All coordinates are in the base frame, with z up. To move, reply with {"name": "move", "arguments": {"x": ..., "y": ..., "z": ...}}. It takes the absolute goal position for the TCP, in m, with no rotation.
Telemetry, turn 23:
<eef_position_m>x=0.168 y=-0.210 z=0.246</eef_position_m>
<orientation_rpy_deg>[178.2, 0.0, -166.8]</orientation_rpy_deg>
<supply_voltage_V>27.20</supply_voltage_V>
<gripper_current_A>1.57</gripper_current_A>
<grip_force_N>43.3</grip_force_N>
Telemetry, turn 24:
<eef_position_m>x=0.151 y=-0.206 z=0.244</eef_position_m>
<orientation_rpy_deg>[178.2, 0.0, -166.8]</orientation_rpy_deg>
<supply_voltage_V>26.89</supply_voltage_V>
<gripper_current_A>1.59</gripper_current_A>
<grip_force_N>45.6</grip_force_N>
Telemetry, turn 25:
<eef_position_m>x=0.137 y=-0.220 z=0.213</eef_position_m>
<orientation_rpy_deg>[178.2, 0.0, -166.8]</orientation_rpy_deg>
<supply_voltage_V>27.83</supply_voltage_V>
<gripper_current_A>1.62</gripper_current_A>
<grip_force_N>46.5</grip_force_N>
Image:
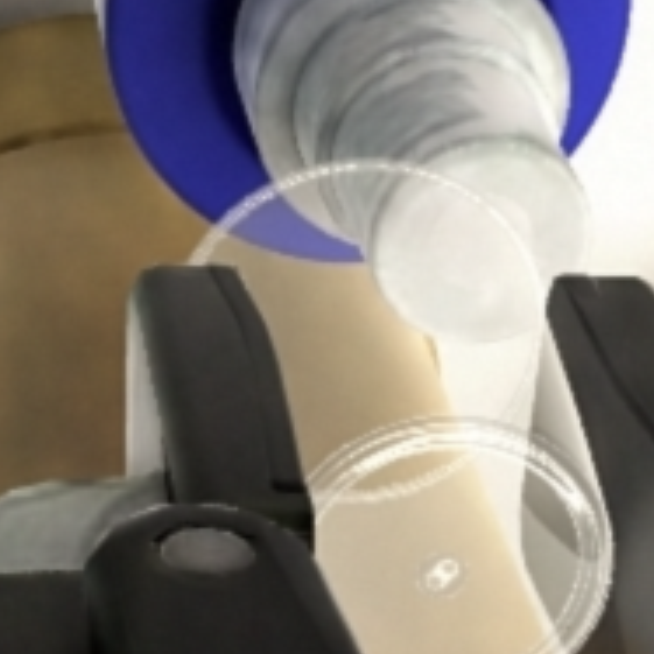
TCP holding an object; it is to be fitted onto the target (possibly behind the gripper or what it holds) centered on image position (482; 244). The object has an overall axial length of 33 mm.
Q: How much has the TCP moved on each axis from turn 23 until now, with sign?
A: x=-0.031 y=-0.010 z=-0.033
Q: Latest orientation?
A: [178.2, 0.0, -166.8]
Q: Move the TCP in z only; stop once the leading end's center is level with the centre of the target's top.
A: {"name": "move", "arguments": {"x": 0.137, "y": -0.220, "z": 0.201}}
